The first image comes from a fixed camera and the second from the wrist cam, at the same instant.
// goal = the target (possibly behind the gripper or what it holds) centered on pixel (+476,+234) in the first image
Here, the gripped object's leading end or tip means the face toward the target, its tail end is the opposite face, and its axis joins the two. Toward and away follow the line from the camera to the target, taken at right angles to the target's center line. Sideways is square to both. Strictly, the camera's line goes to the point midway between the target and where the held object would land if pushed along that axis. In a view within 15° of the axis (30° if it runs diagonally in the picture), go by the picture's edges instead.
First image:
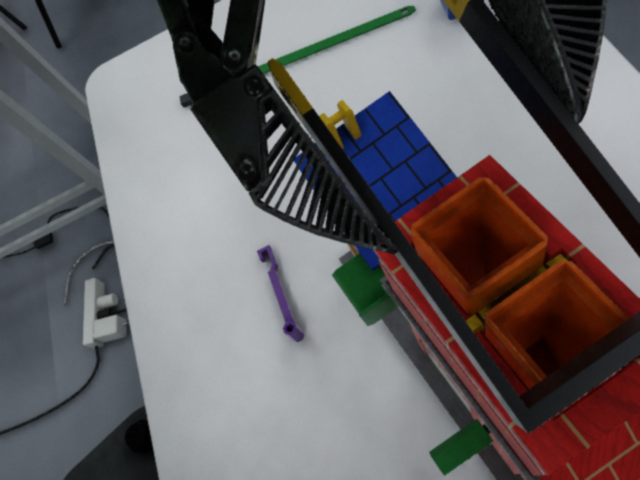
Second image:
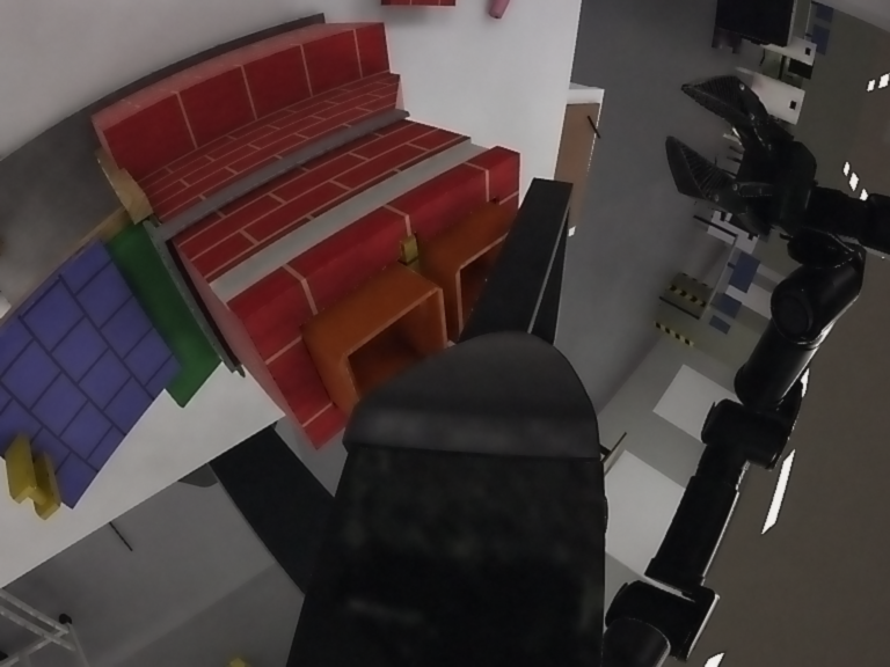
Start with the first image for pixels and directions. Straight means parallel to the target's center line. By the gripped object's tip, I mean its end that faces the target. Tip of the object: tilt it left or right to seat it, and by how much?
Right by 15°
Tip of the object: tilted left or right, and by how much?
Left by 15°
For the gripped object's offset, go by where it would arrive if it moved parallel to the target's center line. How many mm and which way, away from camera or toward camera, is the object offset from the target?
5.3 mm away from the camera.
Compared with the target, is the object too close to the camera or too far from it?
Too far
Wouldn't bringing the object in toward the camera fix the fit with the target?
Yes
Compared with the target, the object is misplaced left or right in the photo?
Left
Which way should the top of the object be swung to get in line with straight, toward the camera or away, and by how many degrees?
Away from the camera, 18°
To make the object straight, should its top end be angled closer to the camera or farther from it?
It should be angled farther from the camera.
